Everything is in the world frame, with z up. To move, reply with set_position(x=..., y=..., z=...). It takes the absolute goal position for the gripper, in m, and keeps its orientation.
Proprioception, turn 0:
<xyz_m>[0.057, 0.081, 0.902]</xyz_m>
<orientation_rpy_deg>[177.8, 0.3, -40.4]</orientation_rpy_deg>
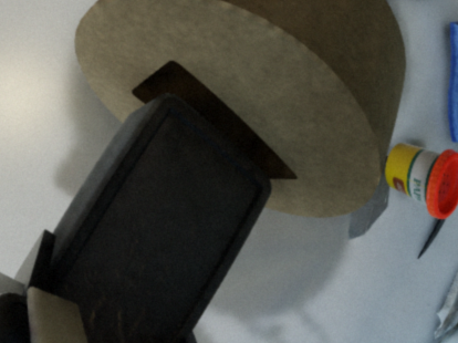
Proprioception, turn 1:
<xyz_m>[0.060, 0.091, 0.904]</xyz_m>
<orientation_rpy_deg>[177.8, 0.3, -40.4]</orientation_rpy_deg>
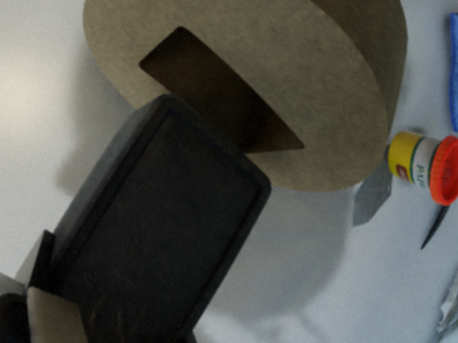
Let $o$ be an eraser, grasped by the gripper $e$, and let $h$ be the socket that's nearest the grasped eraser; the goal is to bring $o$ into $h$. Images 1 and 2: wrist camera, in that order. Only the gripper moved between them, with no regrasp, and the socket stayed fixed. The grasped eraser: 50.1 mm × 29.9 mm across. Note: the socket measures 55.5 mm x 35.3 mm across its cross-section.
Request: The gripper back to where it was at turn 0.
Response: set_position(x=0.057, y=0.081, z=0.902)
